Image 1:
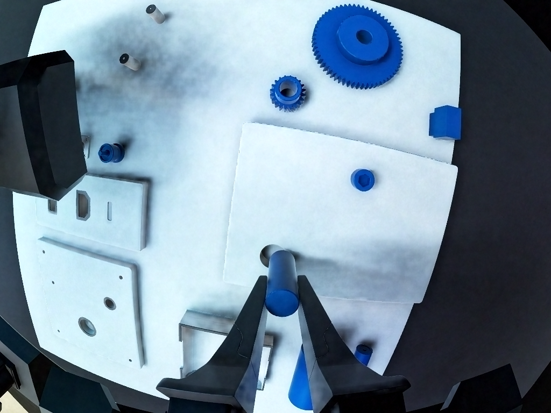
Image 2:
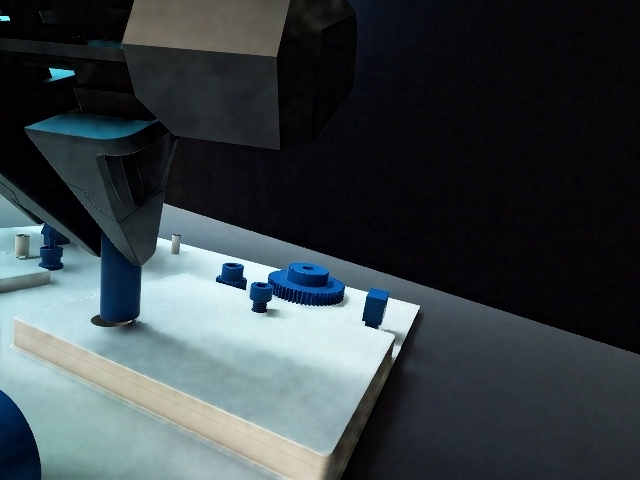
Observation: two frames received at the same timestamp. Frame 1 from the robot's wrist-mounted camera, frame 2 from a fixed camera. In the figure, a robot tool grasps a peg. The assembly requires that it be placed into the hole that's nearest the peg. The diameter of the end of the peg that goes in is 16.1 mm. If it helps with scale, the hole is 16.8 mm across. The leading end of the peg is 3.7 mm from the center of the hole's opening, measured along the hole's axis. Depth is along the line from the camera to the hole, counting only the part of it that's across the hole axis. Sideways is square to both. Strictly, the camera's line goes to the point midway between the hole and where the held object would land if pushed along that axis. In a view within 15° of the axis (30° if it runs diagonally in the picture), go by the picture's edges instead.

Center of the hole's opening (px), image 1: [273, 256]
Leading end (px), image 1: [282, 261]
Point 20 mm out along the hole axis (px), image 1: [272, 269]
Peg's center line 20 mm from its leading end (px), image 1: [282, 275]
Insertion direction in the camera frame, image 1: [0.01, -0.18, 0.98]
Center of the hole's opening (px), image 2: [112, 319]
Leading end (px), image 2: [120, 315]
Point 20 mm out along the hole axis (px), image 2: [114, 277]
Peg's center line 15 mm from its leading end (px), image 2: [121, 284]
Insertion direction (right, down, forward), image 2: [-0.15, 0.97, 0.16]
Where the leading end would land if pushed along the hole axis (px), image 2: [119, 323]
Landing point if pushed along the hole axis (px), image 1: [282, 259]
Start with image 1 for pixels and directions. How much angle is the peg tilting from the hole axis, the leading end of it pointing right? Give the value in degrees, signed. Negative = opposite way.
0.2
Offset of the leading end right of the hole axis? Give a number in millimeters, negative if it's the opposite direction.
5.8
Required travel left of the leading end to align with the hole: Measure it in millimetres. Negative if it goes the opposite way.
5.8
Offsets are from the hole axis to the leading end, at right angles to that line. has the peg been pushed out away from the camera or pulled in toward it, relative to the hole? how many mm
pushed out away from the camera, 1.8 mm
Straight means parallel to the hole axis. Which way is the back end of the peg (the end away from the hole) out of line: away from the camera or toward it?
Away from the camera
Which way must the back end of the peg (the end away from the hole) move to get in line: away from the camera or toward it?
Toward it
